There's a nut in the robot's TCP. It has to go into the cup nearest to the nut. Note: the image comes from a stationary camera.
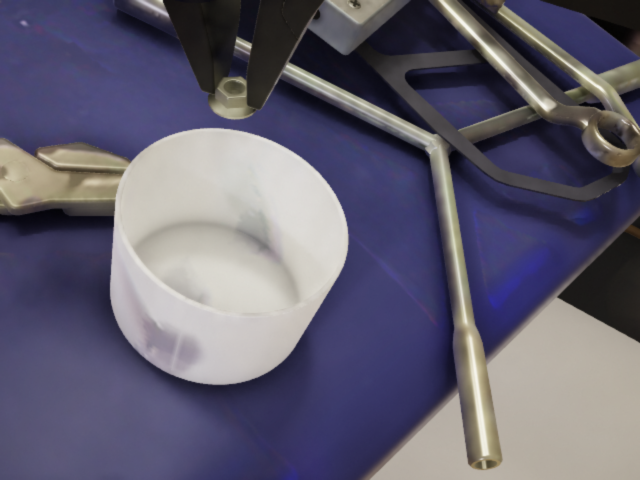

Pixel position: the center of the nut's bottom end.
(233, 101)
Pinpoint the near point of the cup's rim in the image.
(210, 307)
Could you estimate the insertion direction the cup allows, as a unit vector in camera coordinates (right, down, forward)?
[-0.27, 0.59, 0.76]
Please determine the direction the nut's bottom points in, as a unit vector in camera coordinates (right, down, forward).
[-0.13, 0.63, 0.76]
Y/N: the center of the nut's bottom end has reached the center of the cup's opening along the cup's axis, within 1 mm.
no
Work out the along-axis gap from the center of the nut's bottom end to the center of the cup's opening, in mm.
26.0 mm
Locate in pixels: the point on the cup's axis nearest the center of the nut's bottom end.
(255, 154)
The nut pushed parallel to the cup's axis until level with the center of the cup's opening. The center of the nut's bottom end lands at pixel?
(216, 164)
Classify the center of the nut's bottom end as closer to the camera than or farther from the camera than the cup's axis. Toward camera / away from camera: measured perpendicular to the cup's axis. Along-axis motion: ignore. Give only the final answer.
farther
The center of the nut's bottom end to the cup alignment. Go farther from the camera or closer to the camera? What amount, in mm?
closer, 16.7 mm
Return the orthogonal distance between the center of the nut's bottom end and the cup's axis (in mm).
19.2 mm
